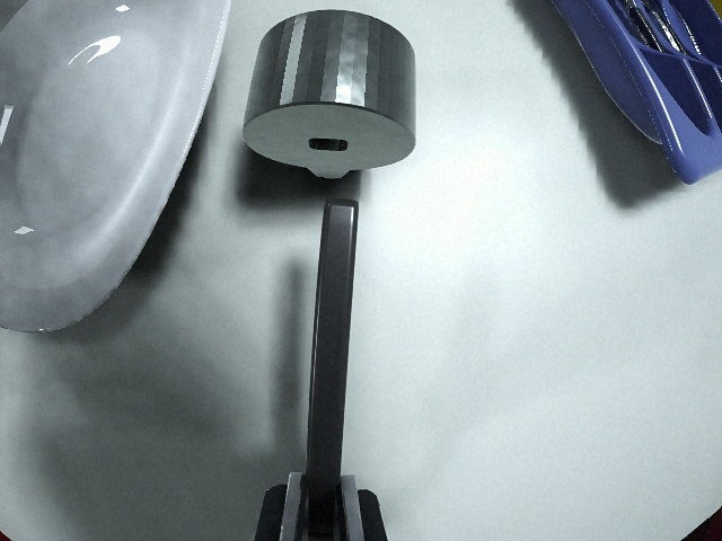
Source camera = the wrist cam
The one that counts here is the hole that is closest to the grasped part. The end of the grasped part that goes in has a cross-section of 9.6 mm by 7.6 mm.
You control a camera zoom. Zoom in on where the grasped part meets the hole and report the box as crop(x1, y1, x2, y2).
crop(180, 80, 460, 360)
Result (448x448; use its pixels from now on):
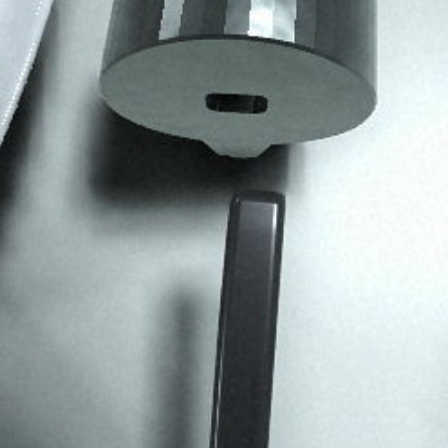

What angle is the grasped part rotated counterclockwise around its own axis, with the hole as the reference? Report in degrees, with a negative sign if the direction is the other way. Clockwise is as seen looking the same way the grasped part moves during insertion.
1

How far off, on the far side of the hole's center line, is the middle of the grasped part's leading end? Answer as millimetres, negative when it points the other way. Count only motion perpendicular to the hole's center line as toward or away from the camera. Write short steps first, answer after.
Leading end at (259, 190), hole at (236, 103)
Gap along the axis ≈ 18.1 mm
Pushed straight in, it lands at (265, 88)
Its miss has a component of 17.2 px to the near side
Scale that way ≈ 2.12 px/mm
Offset = 17.2 / 2.12 = 8.1 mm
Answer: -8.1

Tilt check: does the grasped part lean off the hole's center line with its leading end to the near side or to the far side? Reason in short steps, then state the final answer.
If it were straight, the grasped part would be seen about 78° from end-on
It's seen about 83° from end-on
Its back end leans 83 - 78 = 5° to the far side, so its leading end points to the near side
Answer: Near side

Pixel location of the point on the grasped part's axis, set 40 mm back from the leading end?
(240, 428)

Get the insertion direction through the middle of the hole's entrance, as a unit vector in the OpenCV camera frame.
[0.05, -1.00, 0.00]

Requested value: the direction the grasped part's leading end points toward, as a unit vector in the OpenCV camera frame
[0.09, -0.99, -0.09]

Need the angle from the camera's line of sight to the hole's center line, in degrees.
68 degrees

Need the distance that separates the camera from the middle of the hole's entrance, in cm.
9.9 cm

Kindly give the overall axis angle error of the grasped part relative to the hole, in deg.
5 degrees
